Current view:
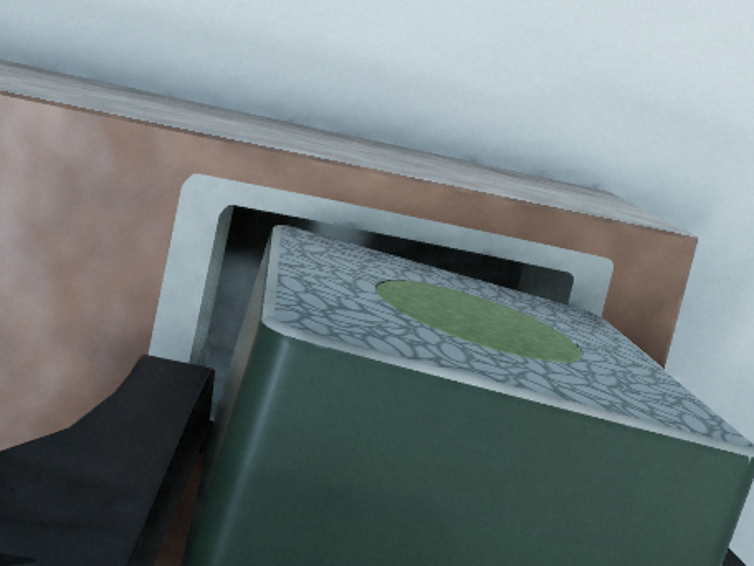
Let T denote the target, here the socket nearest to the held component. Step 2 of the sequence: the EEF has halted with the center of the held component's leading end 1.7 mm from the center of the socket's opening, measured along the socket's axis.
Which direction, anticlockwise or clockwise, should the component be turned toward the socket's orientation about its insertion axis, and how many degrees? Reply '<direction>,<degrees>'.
anticlockwise,5

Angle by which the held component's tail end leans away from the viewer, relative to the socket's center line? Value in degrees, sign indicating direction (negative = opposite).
1

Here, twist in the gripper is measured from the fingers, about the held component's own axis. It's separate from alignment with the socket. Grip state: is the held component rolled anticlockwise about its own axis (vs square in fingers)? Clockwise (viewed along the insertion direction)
no

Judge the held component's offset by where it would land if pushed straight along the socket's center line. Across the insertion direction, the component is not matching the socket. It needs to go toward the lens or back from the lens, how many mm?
Toward the lens, 2.1 mm.

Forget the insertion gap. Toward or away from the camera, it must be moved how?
Toward the camera
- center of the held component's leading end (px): (415, 356)
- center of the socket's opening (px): (382, 340)
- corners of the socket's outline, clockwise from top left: (221, 202), (576, 271), (527, 465), (178, 413)
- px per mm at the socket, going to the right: 9.4
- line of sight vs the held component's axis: 20°
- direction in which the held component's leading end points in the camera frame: [-0.18, -0.16, 0.97]
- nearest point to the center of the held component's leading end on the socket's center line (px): (383, 345)
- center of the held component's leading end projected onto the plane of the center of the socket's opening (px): (413, 351)
